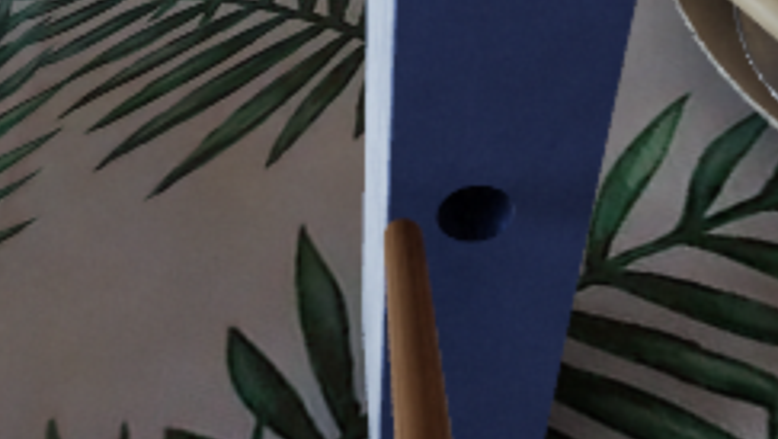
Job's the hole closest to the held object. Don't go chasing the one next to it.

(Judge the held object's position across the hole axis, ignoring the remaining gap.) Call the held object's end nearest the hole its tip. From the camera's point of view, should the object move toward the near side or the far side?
Toward the far side.
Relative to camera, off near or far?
Near
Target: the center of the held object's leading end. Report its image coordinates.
(402, 227)
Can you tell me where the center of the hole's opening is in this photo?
(475, 214)
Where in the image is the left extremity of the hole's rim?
(436, 219)
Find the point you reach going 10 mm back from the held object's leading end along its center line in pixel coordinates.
(410, 310)
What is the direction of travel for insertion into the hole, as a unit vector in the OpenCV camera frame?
[-0.07, -0.73, 0.68]
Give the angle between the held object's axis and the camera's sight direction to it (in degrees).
45
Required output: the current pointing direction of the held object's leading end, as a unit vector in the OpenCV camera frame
[-0.07, -0.74, 0.67]
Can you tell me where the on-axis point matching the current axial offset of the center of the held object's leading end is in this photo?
(479, 239)
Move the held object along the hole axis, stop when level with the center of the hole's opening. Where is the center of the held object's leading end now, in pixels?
(399, 202)
